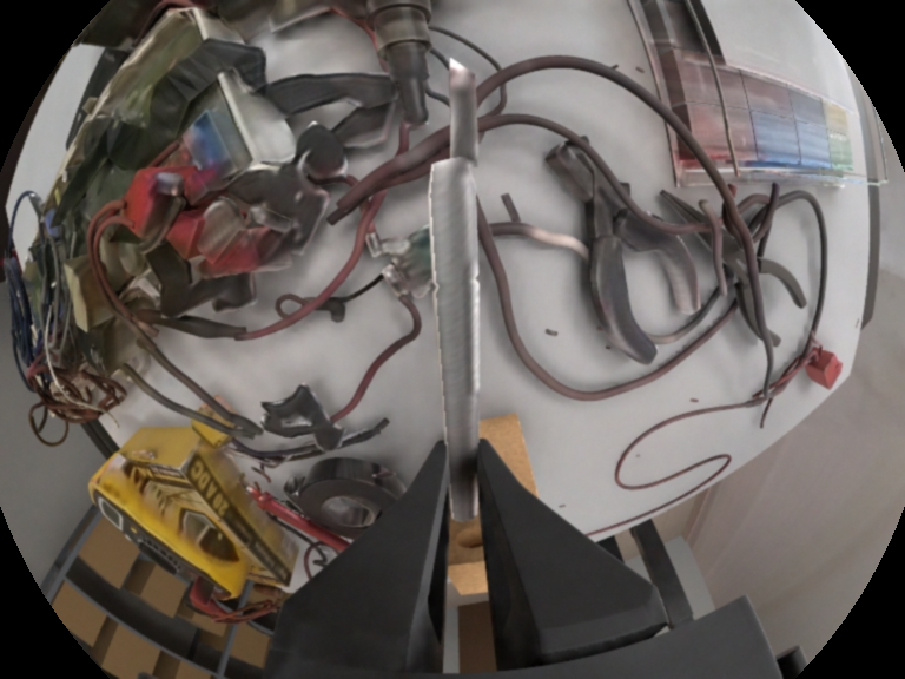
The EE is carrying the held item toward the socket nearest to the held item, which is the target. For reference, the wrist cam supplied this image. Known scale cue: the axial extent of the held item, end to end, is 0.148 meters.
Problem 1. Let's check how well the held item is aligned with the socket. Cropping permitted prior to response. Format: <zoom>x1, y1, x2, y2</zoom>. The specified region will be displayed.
<zoom>400, 450, 540, 590</zoom>
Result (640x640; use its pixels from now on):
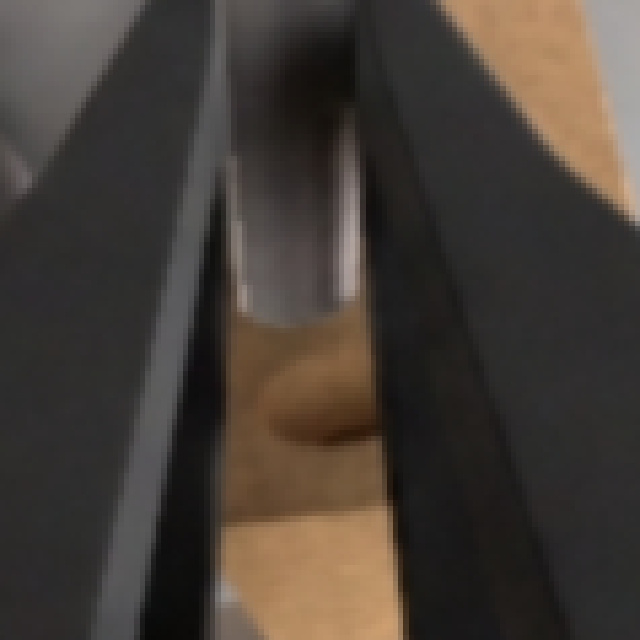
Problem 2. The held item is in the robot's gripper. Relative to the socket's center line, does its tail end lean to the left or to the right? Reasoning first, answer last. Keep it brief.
Leading end at (293, 307)
30 mm back along its center line: (287, 120)
If it were straight, that would be at (209, 102)
The difference has a component of 65.1 px to the right
At about 13.06 px/mm, that's 65.1 / 13.06 = 5.0 mm
Its tail end leans asin(5.0 / 30) = 10° that way, so its leading end points to the left
So: right
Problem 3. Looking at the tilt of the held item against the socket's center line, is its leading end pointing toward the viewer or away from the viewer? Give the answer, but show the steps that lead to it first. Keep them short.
Leading end at (293, 307)
30 mm back along its center line: (287, 120)
If it were straight, that would be at (209, 102)
The difference has a component of 38.8 px toward the viewer
At about 9.36 px/mm, that's 38.8 / 9.36 = 4.1 mm
Its tail end leans asin(4.1 / 30) = 8° that way, so its leading end points away from the viewer
So: away
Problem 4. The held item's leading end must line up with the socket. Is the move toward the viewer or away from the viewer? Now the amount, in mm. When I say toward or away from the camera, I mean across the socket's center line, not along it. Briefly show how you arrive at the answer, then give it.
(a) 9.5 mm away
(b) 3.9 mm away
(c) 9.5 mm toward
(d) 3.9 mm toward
Leading end at (293, 307), socket at (339, 397)
Gap along the axis ≈ 2.7 mm
Pushed straight in, it lands at (299, 322)
Its miss has a component of 84.7 px away from the viewer
Scale that way ≈ 8.92 px/mm
Offset = 84.7 / 8.92 = 9.5 mm
So: c
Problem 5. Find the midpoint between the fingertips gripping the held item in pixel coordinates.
(287, 12)
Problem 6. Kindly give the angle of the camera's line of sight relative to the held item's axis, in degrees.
29°
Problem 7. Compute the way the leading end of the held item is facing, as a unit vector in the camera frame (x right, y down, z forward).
[0.04, 0.86, 0.51]
